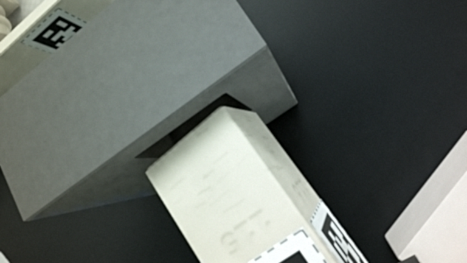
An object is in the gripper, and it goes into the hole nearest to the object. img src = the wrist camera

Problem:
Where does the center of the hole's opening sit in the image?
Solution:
(200, 131)

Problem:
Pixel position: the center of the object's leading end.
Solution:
(204, 138)

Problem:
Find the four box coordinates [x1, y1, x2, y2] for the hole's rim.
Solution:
[133, 92, 252, 158]

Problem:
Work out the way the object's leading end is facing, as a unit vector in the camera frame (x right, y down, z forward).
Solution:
[-0.57, -0.80, 0.21]

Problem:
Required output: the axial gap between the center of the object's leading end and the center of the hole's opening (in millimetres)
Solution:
2

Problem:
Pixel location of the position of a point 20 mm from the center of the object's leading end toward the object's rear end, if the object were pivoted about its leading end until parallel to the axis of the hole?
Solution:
(237, 194)

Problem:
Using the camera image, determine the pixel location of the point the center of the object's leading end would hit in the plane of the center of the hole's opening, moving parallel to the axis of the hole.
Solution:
(200, 131)

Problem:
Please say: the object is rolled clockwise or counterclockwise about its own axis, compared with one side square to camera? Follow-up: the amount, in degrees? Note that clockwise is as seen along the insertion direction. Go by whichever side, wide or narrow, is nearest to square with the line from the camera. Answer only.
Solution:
21° counterclockwise

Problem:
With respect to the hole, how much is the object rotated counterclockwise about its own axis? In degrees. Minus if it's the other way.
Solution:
6

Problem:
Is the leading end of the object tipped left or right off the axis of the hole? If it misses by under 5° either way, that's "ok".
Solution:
ok

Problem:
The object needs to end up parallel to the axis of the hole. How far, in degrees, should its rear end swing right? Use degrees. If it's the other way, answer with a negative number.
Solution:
-4

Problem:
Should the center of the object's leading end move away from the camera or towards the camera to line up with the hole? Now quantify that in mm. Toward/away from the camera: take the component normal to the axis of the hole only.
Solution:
1 mm towards

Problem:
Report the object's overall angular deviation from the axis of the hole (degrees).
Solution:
4
